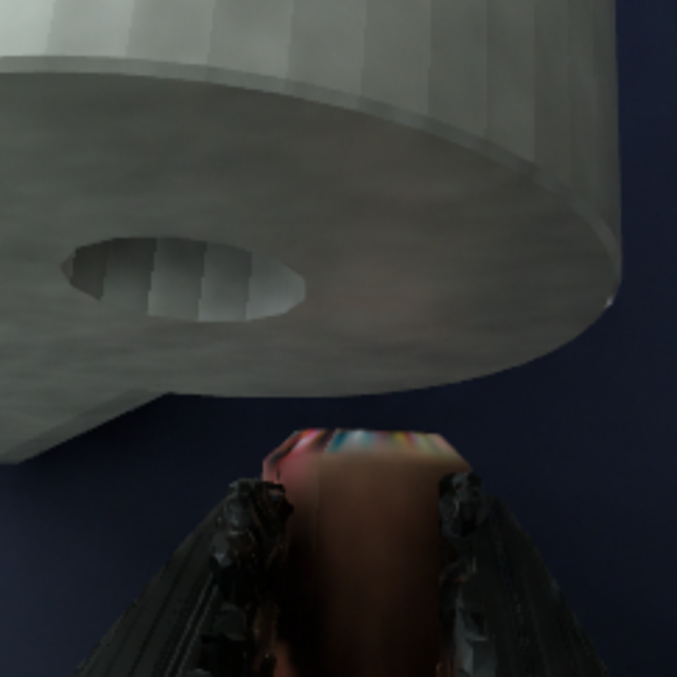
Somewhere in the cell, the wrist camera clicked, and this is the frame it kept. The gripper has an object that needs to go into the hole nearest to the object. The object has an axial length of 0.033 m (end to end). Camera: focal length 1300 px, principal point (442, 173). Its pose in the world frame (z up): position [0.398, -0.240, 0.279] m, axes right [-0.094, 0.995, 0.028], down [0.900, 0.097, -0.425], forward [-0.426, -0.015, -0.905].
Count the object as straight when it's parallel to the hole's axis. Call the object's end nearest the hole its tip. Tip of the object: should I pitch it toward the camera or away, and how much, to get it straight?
Away, 11°
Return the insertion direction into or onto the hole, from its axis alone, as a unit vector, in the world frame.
[-1.00, -0.06, 0.00]
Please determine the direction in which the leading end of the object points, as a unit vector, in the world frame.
[-0.98, -0.07, 0.19]
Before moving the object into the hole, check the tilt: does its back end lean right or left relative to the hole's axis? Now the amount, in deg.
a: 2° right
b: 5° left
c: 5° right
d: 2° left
a
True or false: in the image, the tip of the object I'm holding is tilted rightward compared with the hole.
False
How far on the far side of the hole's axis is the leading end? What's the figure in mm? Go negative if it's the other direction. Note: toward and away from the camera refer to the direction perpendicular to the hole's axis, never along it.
10
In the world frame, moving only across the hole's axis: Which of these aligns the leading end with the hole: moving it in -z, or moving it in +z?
+z
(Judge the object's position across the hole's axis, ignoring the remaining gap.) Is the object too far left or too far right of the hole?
right
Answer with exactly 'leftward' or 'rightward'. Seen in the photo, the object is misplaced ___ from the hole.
rightward
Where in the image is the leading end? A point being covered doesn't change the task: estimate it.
(369, 433)
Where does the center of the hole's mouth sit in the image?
(186, 282)
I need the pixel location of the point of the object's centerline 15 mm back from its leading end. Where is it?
(360, 636)
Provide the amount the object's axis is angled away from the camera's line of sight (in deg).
87°
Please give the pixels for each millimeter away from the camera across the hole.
4.8
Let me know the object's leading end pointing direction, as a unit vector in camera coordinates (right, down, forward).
[0.03, -0.97, 0.25]
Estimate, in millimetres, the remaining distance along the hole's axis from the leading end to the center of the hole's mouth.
8 mm
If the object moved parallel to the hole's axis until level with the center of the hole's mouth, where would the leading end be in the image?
(374, 341)
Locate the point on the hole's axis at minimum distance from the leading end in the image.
(173, 384)
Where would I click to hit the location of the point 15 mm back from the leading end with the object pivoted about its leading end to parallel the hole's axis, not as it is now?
(357, 636)
